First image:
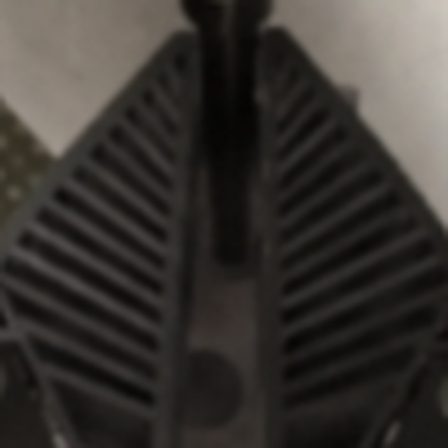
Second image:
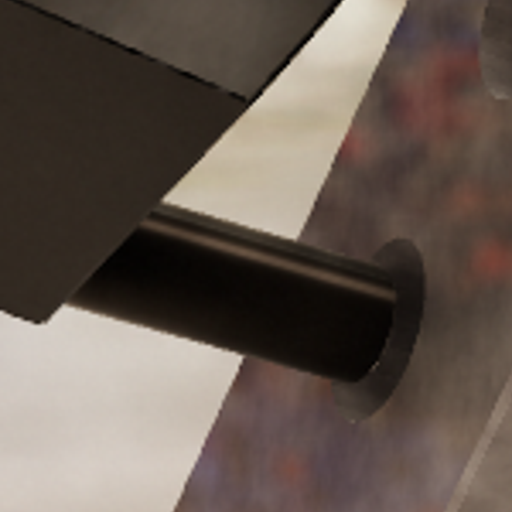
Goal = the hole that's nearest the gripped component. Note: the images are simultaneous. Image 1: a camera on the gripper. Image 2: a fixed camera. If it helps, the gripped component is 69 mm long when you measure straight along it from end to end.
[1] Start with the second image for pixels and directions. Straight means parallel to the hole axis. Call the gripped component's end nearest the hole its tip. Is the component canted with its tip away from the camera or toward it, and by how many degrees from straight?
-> Tip away from the camera, 4°
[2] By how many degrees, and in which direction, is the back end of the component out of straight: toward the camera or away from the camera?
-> 4°, toward the camera
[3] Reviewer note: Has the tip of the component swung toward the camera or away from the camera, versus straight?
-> The tip has swung 4° away from the camera.
